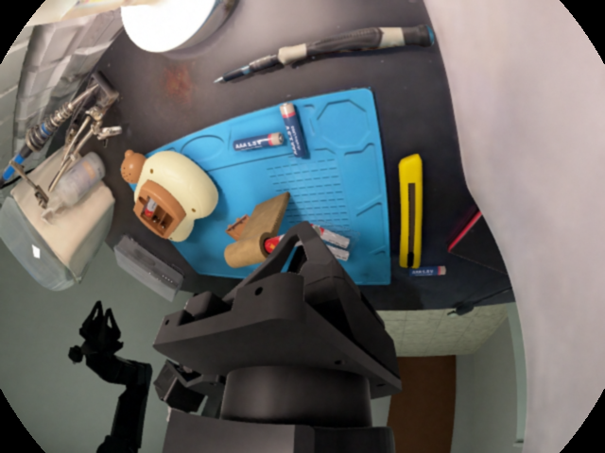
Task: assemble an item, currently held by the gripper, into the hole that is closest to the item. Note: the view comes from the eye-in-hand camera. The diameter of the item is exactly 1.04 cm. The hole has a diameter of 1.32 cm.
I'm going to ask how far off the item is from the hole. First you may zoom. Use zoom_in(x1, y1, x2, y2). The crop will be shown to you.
zoom_in(230, 210, 330, 310)
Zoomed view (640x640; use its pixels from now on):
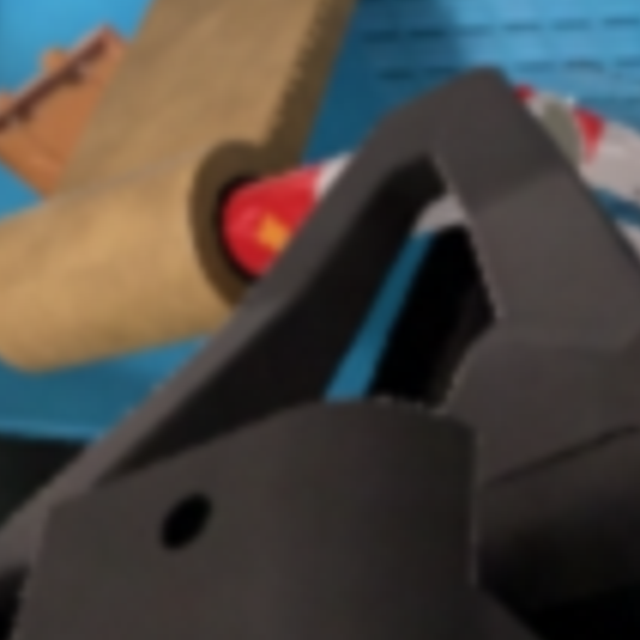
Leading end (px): (246, 233)
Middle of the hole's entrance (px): (253, 230)
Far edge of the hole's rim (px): (288, 220)
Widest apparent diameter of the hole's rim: 113 px
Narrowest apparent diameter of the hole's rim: 73 px
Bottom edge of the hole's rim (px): (268, 284)
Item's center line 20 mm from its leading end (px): (378, 195)
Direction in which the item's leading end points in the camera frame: [-0.81, 0.26, 0.53]
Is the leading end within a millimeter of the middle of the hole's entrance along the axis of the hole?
Yes
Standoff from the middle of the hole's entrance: 0.2 mm
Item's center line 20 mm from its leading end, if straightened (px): (378, 196)
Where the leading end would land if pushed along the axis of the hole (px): (244, 234)
